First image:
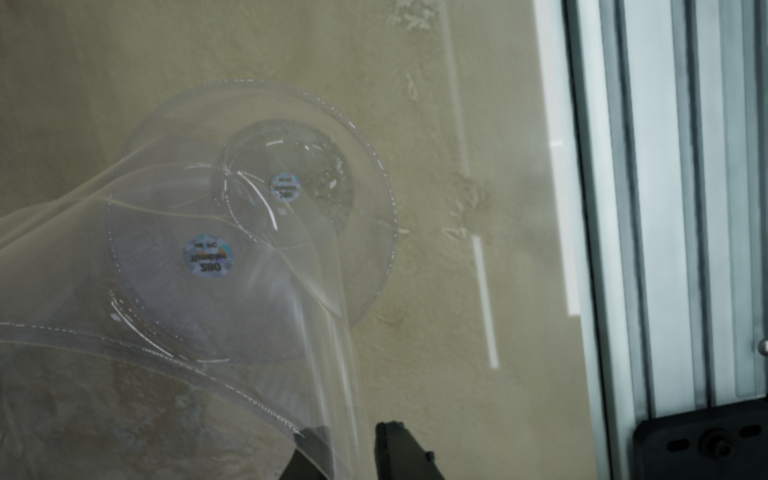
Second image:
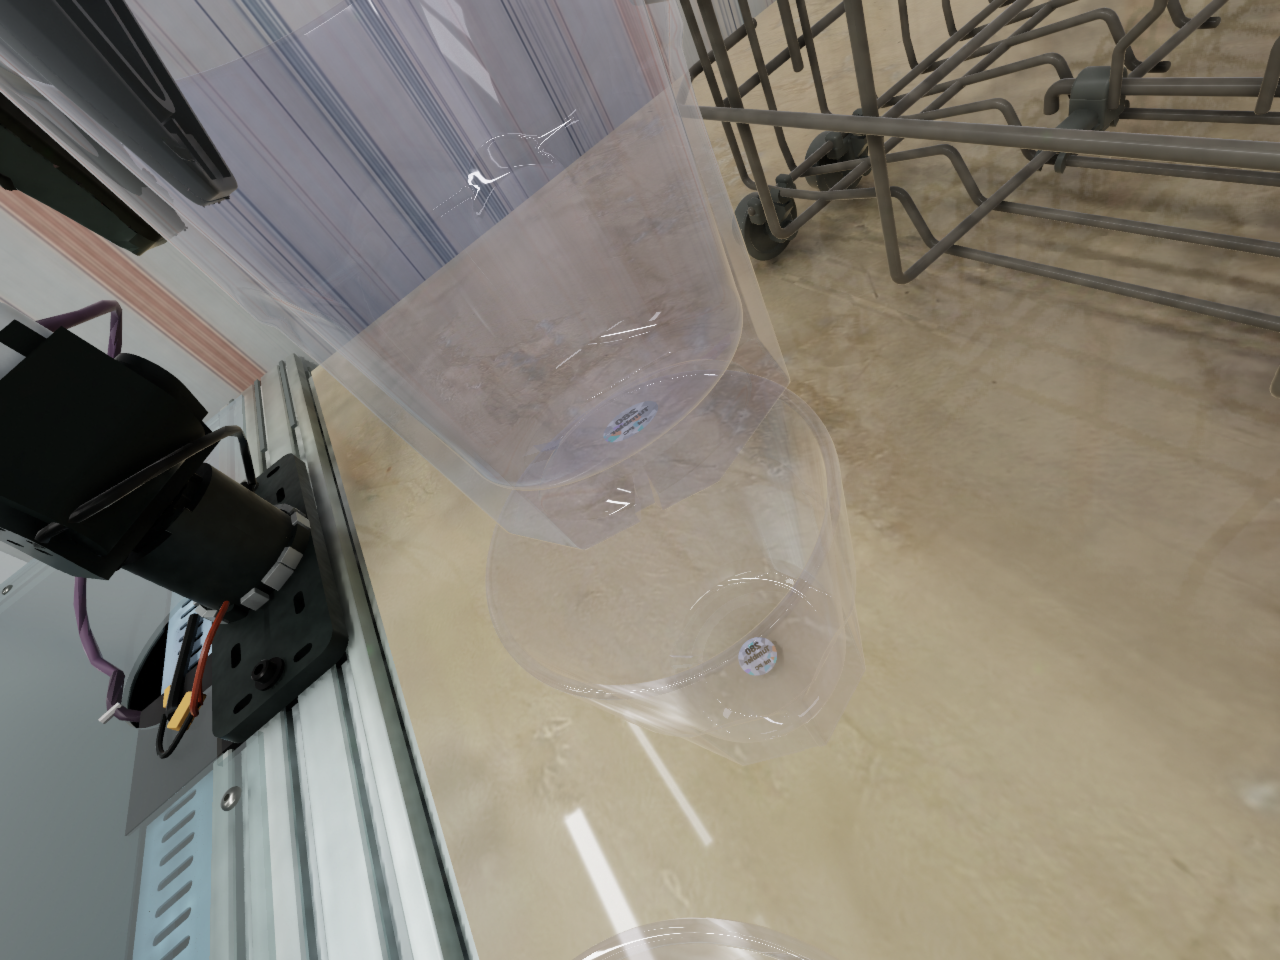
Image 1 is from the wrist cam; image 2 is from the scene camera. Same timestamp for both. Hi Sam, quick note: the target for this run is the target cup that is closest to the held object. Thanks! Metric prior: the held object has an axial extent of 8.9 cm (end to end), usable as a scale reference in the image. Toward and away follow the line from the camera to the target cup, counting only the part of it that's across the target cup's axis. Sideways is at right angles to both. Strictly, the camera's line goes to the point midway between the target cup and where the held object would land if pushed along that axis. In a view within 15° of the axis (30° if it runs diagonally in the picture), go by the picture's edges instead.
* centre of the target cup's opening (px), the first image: (251, 229)
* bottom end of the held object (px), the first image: (210, 250)
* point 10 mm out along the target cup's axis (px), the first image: (245, 237)
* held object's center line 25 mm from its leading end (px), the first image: (186, 305)
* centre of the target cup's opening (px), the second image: (643, 505)
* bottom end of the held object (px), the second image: (638, 433)
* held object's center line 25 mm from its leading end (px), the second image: (568, 328)
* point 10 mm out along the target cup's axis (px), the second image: (622, 478)
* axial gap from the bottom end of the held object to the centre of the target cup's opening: 16.0 mm
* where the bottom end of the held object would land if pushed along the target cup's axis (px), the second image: (669, 479)
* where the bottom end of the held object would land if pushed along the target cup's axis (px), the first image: (223, 237)

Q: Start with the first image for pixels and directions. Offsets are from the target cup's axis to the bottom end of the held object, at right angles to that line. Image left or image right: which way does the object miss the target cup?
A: Image left

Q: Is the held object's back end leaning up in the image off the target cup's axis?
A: no

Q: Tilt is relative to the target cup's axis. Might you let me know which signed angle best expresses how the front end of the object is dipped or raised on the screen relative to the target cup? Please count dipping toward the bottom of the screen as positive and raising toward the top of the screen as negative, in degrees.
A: -14.7°

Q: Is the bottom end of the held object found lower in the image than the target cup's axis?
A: yes

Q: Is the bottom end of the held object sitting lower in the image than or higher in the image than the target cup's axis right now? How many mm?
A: 2.0 mm lower

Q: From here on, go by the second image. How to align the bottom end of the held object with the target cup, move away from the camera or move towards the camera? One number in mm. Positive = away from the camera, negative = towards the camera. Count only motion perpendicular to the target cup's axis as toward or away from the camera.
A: -1.7

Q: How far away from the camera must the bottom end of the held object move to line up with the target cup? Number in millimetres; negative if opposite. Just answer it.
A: -1.7
